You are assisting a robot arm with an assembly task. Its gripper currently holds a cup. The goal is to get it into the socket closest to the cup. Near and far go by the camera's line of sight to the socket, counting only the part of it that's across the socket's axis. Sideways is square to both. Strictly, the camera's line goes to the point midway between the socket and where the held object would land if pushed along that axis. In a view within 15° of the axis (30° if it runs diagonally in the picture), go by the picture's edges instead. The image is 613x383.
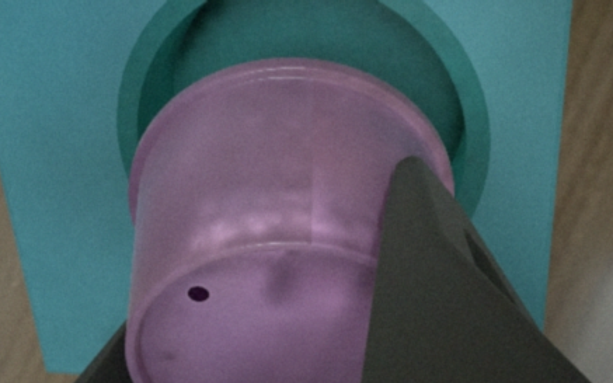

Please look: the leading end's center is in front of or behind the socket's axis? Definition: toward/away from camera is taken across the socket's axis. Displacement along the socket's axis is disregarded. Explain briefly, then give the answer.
Leading end at (290, 199), socket at (295, 147)
Gap along the axis ≈ 10.5 mm
Pushed straight in, it lands at (299, 176)
Its miss has a component of 24.8 px away from the viewer
Scale that way ≈ 4.58 px/mm
Offset = 24.8 / 4.58 = 5.4 mm
So: behind
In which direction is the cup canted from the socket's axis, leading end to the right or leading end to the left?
left
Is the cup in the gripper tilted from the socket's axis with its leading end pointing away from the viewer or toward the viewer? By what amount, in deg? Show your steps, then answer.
Leading end at (290, 199)
30 mm back along its center line: (288, 313)
If it were straight, that would be at (256, 281)
The difference has a component of 20.7 px away from the viewer
At about 5.19 px/mm, that's 20.7 / 5.19 = 4.0 mm
Its back end leans asin(4.0 / 30) = 8° that way, so its leading end points toward the viewer
So: 8 deg toward
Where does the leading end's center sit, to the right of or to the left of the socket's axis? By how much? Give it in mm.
3.1 mm right
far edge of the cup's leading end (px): (238, 304)
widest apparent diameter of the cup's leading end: 322 px
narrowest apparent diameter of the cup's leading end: 254 px
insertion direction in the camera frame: [0.20, -0.46, 0.87]
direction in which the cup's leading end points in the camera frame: [0.03, -0.64, 0.77]
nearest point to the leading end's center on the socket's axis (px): (285, 169)
